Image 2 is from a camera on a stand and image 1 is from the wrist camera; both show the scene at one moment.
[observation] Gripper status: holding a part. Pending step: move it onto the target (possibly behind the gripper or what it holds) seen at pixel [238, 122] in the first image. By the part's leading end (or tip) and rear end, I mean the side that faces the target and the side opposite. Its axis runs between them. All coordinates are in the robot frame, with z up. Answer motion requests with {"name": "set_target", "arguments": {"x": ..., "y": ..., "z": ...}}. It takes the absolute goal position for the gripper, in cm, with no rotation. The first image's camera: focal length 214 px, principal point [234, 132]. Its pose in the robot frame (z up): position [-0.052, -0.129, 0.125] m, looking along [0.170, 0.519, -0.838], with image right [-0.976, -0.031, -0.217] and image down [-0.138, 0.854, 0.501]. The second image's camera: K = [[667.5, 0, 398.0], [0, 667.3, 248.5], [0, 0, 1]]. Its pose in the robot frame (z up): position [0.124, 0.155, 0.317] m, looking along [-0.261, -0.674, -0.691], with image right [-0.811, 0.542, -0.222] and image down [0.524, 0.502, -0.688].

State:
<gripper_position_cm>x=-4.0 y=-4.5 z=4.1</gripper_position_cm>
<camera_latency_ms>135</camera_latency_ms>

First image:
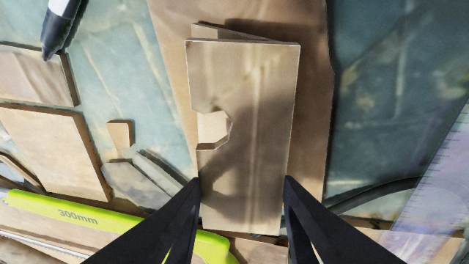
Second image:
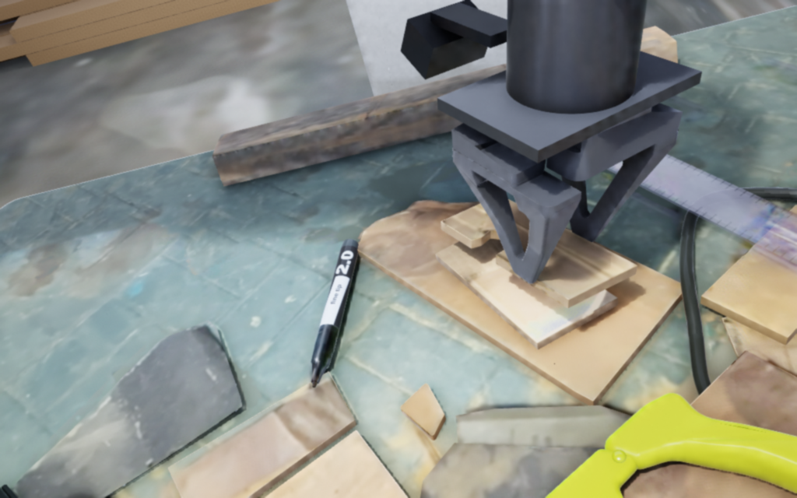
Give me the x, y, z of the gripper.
x=-4.0 y=-4.5 z=4.1
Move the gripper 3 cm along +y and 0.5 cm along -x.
{"name": "set_target", "arguments": {"x": -4.5, "y": -1.5, "z": 4.1}}
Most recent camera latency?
135 ms
